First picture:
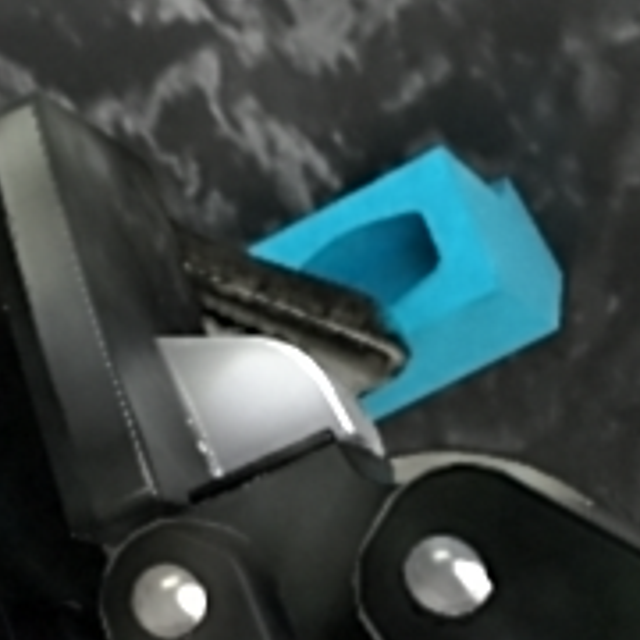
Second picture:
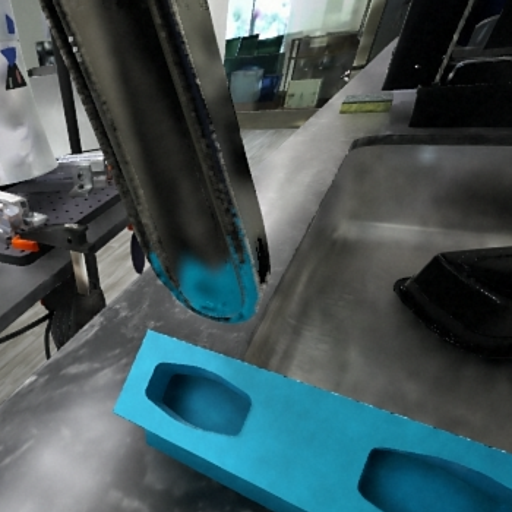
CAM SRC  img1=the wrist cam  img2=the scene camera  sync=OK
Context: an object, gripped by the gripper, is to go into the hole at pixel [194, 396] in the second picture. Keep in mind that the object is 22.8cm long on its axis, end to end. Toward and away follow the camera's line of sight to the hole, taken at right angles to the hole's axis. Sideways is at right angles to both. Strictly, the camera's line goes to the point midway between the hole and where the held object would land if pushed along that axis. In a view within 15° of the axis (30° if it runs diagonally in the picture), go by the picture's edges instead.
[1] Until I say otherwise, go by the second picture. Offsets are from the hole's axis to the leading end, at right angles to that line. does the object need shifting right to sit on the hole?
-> no
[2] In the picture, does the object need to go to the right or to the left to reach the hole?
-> It needs to go to the left.
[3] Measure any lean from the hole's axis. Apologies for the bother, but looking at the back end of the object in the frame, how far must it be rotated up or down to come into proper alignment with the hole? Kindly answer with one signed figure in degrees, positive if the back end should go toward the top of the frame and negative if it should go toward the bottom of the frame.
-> -4°
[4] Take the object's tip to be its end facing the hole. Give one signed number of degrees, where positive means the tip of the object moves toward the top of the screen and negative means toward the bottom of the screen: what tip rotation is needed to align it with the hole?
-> 4
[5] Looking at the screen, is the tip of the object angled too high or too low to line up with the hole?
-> Too low
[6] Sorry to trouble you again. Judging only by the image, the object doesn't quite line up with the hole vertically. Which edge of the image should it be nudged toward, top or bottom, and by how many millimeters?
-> Bottom, 18.0 mm
